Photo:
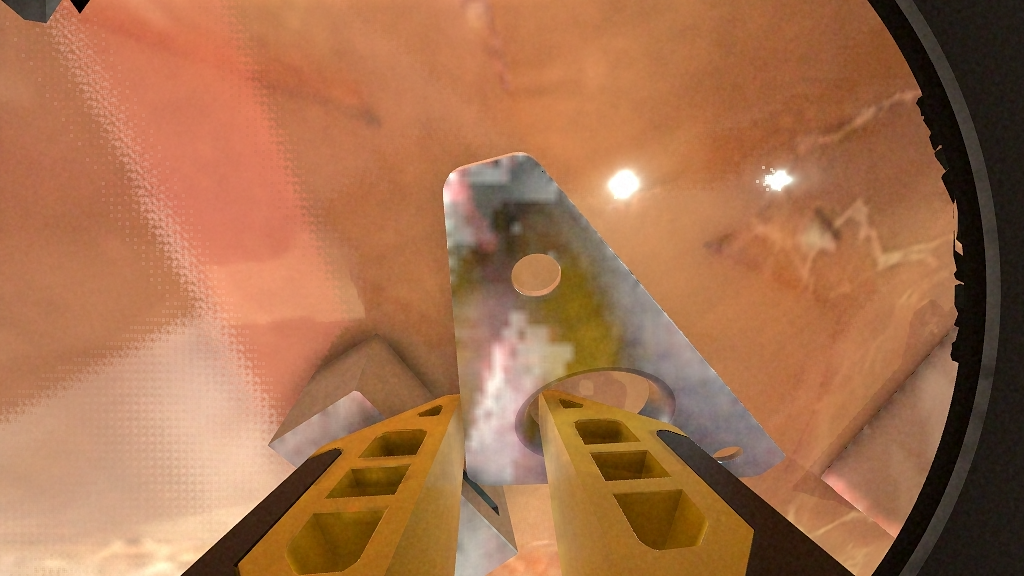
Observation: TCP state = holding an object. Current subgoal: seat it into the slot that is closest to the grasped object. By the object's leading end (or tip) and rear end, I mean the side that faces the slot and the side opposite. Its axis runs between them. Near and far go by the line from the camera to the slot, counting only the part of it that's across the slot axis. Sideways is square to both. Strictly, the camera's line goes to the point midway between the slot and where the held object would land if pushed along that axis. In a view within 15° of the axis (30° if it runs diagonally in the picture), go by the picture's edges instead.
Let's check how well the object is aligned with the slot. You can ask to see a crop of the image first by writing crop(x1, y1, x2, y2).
crop(350, 106, 820, 576)
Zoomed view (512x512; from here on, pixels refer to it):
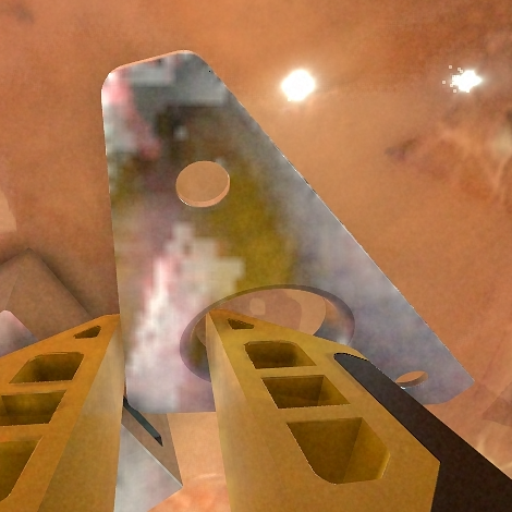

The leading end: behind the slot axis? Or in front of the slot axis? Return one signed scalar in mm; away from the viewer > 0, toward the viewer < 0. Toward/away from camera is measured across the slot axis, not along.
-5.3

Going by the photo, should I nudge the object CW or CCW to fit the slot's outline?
Nudge it 7° CW.

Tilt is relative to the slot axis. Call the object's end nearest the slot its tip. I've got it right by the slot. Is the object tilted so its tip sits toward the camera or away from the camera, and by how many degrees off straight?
Tip away from the camera, 24°

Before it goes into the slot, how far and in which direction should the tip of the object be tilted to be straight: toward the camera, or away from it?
24° toward the camera
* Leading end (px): [136, 407]
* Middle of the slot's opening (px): [134, 411]
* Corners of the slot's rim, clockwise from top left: [102, 372], [160, 435], [163, 448], [102, 384]
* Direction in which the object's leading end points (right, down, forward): [-0.73, 0.58, 0.36]
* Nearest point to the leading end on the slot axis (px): [142, 406]
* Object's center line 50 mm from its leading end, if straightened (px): [273, 318]
